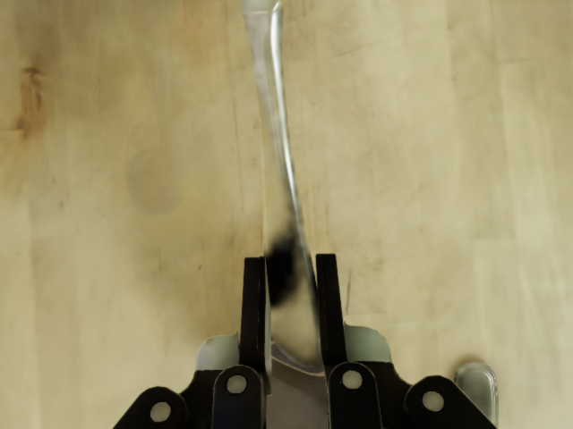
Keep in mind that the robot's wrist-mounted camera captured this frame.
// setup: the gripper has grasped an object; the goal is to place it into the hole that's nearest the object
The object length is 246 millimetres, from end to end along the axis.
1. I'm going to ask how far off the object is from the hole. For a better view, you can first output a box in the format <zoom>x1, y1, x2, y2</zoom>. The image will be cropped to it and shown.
<zoom>140, 99, 470, 429</zoom>
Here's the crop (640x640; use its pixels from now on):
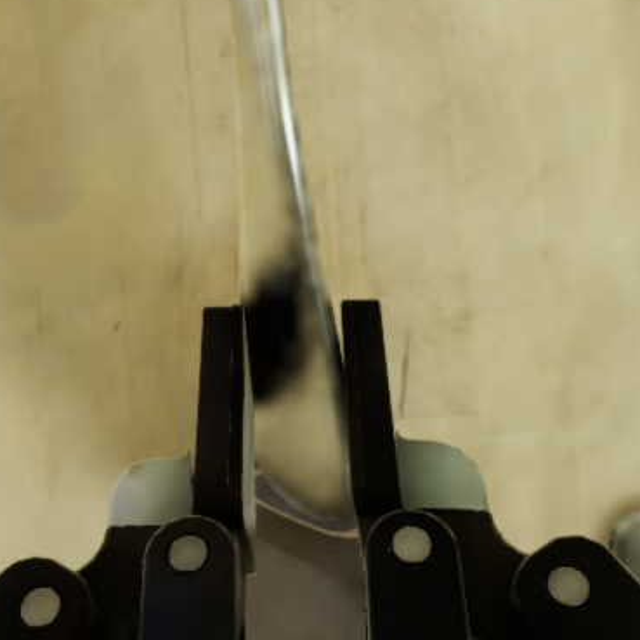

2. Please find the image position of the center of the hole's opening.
[302, 501]

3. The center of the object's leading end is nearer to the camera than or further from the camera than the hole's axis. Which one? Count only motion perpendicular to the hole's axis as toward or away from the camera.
nearer

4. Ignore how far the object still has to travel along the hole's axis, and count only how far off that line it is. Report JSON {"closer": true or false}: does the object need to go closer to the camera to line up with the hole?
{"closer": false}

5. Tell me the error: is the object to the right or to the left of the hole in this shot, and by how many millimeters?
To the right, 0.7 millimeters

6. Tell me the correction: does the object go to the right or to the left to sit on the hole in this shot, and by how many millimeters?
To the left, 0.7 millimeters

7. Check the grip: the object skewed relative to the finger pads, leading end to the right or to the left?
right

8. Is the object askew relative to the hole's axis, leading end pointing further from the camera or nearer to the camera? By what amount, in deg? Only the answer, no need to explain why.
14 degrees further
